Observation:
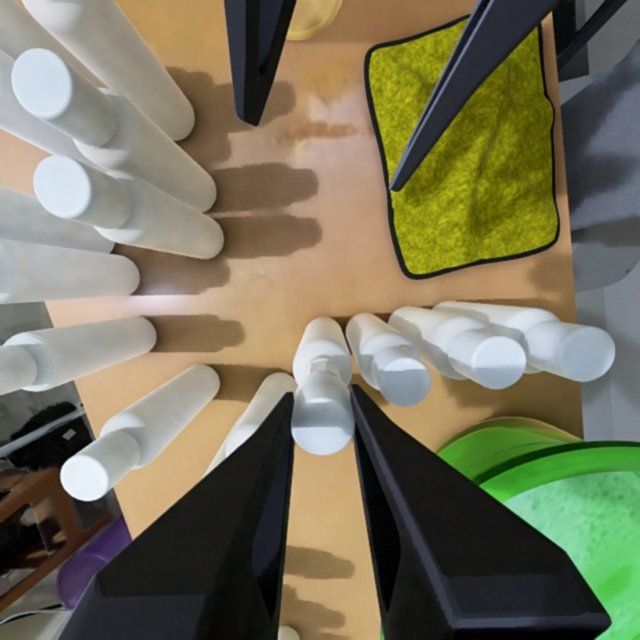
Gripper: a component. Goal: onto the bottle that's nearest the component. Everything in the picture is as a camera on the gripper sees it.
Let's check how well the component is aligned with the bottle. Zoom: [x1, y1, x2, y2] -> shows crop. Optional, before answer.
[280, 350, 390, 460]
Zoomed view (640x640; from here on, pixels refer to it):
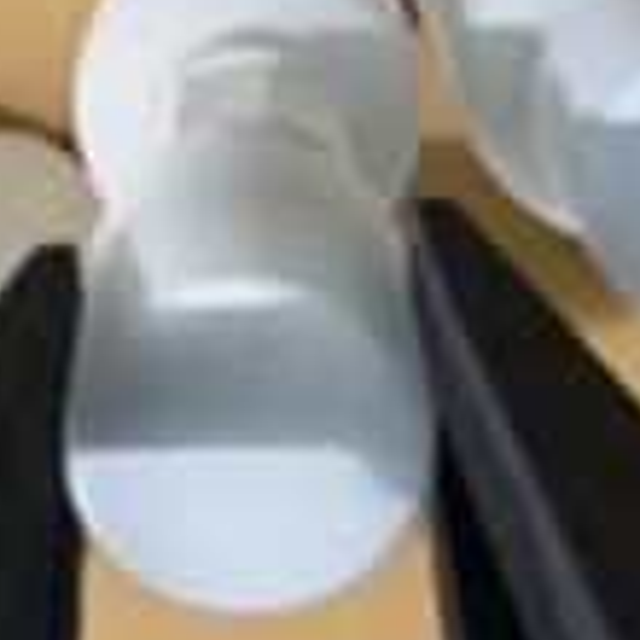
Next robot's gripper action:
Tilt the component's rear end 5° toward the viewer, pivoting on its leading end. Move the component 1.5 mm toward the viewer. Then push it straight on.
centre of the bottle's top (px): (247, 225)
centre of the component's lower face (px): (246, 276)
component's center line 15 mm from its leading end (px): (248, 387)
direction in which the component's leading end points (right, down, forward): [0.00, -0.23, 0.97]
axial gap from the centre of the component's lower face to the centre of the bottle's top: 6.6 mm
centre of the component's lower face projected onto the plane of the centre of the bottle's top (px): (247, 242)
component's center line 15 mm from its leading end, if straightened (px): (245, 371)
